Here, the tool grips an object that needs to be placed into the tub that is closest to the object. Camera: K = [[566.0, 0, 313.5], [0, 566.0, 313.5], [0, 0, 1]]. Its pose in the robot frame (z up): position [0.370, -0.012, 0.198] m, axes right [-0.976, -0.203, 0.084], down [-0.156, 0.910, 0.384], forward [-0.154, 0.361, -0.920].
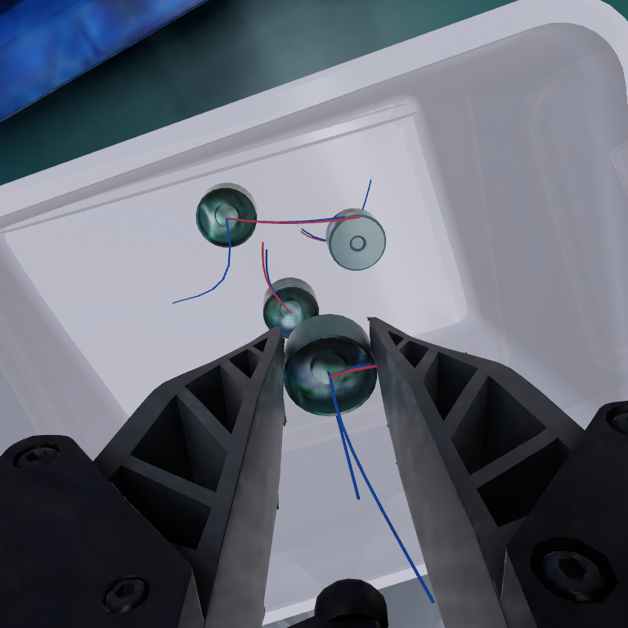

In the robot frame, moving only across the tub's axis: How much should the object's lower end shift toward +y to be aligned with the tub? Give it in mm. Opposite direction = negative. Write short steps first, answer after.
Move to the right ≈ -16.0 mm, along [-0.96, -0.28, 0.00]
Move further from the camera ≈ 9.0 mm, along [-0.28, 0.96, 0.00]
y: -16.0 × -0.28 + 9.0 × 0.96 = 13.1 mm
Answer: 13.1
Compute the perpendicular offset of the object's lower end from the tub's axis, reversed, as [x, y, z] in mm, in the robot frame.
[12.8, 13.2, 0.0]
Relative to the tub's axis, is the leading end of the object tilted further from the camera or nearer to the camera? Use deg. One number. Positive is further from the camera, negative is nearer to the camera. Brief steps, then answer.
If it were straight, the object would be seen about 27° from end-on
It's seen about 28° from end-on
Its rear end leans 28 - 27 = 1° further from the camera, so its leading end points nearer to the camera
Answer: -1
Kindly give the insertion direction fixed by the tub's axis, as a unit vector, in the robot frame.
[0.00, 0.00, -1.00]
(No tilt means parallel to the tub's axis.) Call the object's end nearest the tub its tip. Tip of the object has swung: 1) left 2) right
2
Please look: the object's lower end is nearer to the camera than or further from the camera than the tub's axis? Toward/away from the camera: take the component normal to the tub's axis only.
nearer
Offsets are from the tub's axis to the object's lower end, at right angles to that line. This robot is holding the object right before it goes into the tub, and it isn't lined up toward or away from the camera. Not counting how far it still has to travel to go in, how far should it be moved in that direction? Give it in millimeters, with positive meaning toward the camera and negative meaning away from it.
-9.0 mm
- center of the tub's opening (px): [261, 392]
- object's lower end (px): [328, 352]
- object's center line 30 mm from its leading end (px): [335, 431]
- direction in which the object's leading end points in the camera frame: [-0.02, -0.41, 0.91]
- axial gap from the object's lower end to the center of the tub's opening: 1.2 mm
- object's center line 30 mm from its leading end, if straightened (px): [346, 427]
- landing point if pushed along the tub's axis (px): [327, 349]
